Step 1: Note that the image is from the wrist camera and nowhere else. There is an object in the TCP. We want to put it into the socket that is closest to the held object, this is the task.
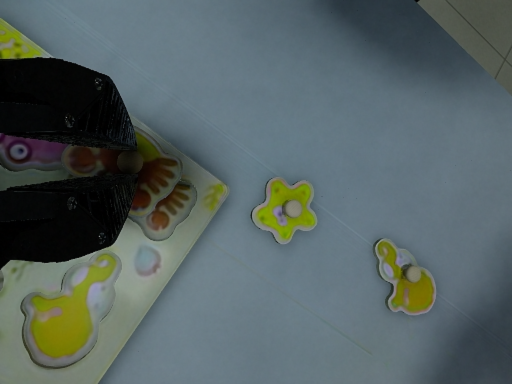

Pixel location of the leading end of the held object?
(124, 163)
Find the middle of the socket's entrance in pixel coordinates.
(145, 192)
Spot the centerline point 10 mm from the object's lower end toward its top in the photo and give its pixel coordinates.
(125, 164)
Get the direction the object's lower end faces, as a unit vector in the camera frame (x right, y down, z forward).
[-0.37, -0.09, 0.93]
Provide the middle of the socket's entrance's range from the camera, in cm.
24.6 cm
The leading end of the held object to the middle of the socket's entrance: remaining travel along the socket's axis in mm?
Can't tell exactly from nearly end-on: probably 19 to 45 mm. A side view would help.
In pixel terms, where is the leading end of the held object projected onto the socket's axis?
(146, 189)
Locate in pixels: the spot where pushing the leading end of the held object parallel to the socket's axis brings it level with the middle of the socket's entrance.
(126, 169)
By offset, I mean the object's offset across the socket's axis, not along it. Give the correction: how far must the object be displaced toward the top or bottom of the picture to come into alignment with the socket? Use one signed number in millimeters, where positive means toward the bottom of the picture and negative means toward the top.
+14 mm
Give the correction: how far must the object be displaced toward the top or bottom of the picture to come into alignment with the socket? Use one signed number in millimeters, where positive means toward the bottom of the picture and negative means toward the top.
+14 mm
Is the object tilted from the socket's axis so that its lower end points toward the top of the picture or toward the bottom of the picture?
up
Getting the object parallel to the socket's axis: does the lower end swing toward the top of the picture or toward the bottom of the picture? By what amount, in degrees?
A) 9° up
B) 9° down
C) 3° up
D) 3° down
B
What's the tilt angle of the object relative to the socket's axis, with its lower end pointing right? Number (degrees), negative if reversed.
-4
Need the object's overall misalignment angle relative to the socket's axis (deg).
10
